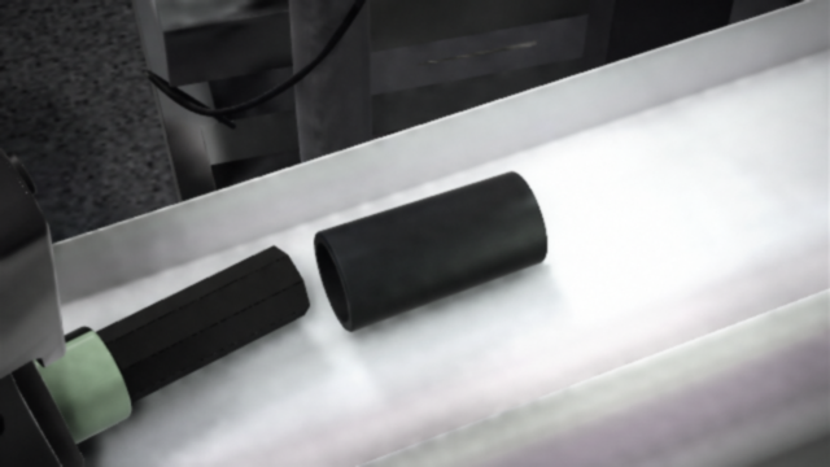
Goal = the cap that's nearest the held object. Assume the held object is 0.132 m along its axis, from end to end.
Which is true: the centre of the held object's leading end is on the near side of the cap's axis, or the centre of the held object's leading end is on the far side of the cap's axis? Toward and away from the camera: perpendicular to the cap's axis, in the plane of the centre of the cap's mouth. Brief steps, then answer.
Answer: Leading end at (289, 280), cap at (332, 282)
Gap along the axis ≈ 6.5 mm
Pushed straight in, it lands at (323, 268)
Its miss has a component of 4.3 px to the far side
Scale that way ≈ 1.11 px/mm
Offset = 4.3 / 1.11 = 3.9 mm
So: far side
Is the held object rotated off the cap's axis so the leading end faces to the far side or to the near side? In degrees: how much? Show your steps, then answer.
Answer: If it were straight, the held object would be seen about 80° from end-on
It's seen about 71° from end-on
Its tail end leans 80 - 71 = 9° to the near side, so its leading end points to the far side
So: far side, 9°
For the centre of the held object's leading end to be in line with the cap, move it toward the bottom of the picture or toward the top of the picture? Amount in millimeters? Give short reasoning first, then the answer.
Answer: Leading end at (289, 280), cap at (332, 282)
Gap along the axis ≈ 6.5 mm
Pushed straight in, it lands at (323, 268)
Its miss has a component of 15.9 px toward the top of the picture
Scale that way ≈ 5.58 px/mm
Offset = 15.9 / 5.58 = 2.8 mm
So: down, 2.8 mm
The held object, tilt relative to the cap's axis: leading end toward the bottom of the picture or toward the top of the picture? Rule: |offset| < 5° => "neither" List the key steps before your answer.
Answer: Leading end at (289, 280)
30 mm back along its center line: (141, 353)
If it were straight, that would be at (129, 334)
The difference has a component of 22.4 px toward the bottom of the picture
At about 5.76 px/mm, that's 22.4 / 5.76 = 3.9 mm
Its tail end leans asin(3.9 / 30) = 7° that way, so its leading end points toward the top of the picture
So: up
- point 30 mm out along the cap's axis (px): (172, 337)
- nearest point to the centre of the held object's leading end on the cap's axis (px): (298, 294)
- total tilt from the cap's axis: 12°
